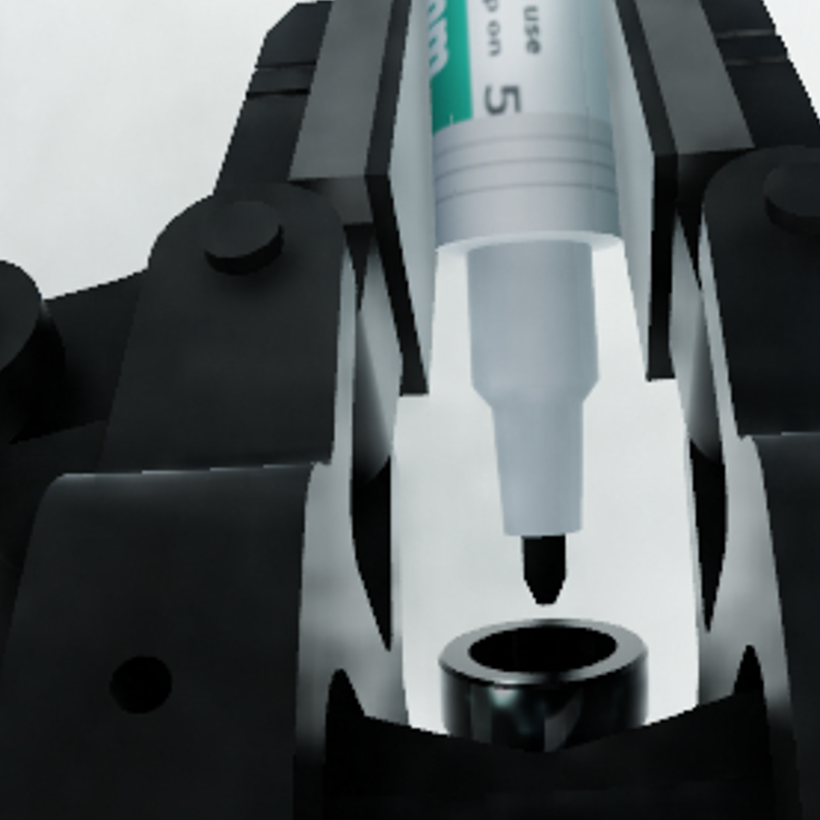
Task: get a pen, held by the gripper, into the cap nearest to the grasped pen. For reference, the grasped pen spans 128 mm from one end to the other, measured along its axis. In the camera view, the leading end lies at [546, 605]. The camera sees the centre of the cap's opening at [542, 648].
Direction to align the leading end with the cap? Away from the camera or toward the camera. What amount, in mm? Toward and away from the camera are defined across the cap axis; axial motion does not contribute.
Toward, 10 mm

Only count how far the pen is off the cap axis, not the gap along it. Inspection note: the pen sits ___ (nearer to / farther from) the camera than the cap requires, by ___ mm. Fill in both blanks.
Farther from, 10 mm

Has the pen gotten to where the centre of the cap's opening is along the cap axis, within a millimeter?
Yes
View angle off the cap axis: 71°
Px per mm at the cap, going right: 12.9
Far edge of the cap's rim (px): [542, 625]
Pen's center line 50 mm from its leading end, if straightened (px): [517, 32]
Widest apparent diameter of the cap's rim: 148 px
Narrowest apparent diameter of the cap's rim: 48 px
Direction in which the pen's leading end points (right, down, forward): [0.05, 0.97, -0.24]

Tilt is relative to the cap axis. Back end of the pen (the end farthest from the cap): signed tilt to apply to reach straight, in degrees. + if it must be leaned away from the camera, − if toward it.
-6°

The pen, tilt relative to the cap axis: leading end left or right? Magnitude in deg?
0°
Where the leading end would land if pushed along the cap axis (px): [546, 611]
